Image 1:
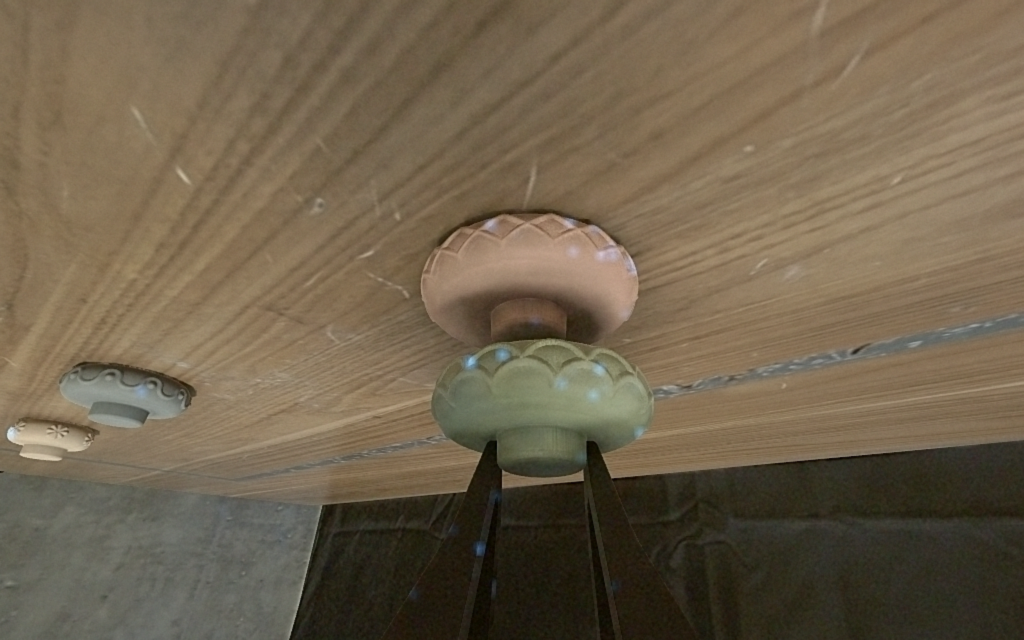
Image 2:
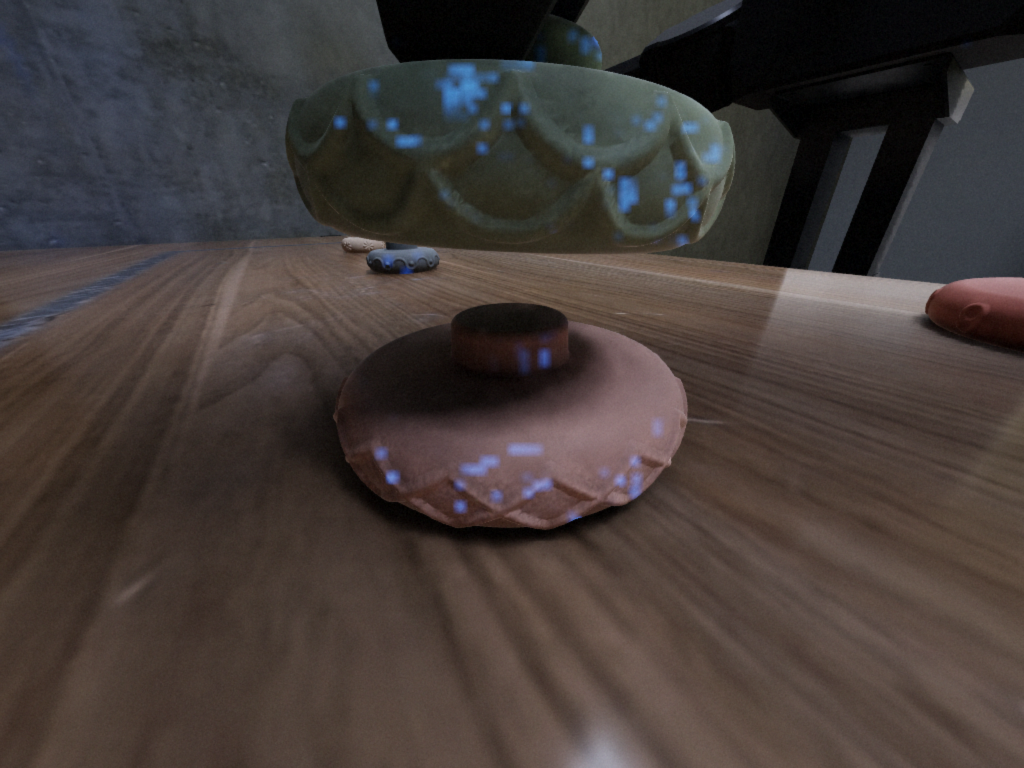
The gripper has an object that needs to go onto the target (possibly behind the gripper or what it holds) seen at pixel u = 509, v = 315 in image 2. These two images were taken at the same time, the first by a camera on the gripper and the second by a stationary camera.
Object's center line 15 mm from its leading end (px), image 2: (514, 139)
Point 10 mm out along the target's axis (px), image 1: (528, 367)
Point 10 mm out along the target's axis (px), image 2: (508, 267)
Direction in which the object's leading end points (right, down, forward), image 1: [0.03, -0.84, 0.55]
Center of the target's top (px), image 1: (528, 340)
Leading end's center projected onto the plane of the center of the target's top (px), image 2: (511, 320)
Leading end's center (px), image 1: (540, 384)
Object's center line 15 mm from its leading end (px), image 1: (541, 429)
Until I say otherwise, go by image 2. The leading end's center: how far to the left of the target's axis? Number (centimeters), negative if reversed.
-0.04
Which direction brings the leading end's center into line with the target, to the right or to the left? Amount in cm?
0.04 cm left
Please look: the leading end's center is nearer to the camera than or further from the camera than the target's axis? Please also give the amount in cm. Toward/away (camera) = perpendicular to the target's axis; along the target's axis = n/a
0.40 cm nearer
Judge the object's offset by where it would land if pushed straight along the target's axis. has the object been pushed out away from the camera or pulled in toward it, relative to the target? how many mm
pulled in toward the camera, 4.0 mm
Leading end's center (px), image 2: (510, 236)
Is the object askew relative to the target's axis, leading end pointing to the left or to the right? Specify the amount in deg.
3.3 degrees left
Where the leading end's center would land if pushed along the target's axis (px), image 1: (539, 339)
